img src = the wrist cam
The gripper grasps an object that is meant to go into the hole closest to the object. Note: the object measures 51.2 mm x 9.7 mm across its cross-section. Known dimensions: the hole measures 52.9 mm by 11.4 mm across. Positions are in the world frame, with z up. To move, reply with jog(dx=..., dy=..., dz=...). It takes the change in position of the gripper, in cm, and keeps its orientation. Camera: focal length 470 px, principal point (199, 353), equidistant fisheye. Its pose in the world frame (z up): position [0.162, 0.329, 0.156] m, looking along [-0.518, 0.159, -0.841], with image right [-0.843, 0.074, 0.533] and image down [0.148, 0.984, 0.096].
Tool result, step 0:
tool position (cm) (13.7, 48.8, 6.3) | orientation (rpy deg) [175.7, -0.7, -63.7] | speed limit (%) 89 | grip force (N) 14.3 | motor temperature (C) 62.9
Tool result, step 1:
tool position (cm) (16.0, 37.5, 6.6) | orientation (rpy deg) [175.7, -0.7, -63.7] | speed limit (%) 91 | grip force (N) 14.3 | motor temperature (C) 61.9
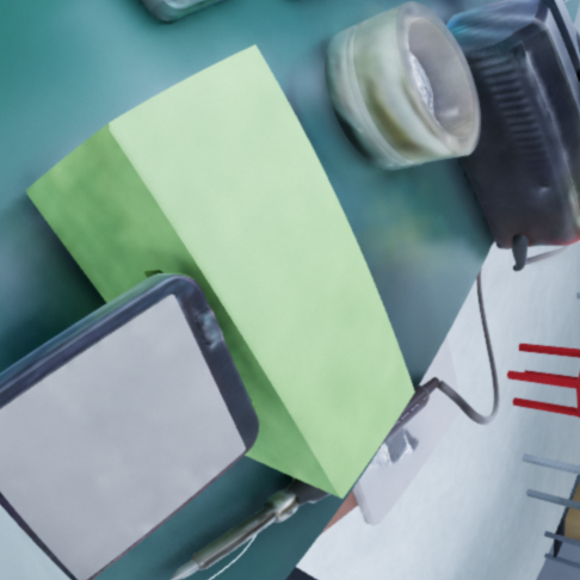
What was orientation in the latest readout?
[175.7, -0.7, -63.7]
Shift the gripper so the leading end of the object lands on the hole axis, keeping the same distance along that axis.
jog(dx=-0.2, dy=0.2, dz=-1.6)
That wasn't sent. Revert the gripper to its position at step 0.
jog(dx=-2.3, dy=11.3, dz=-0.3)
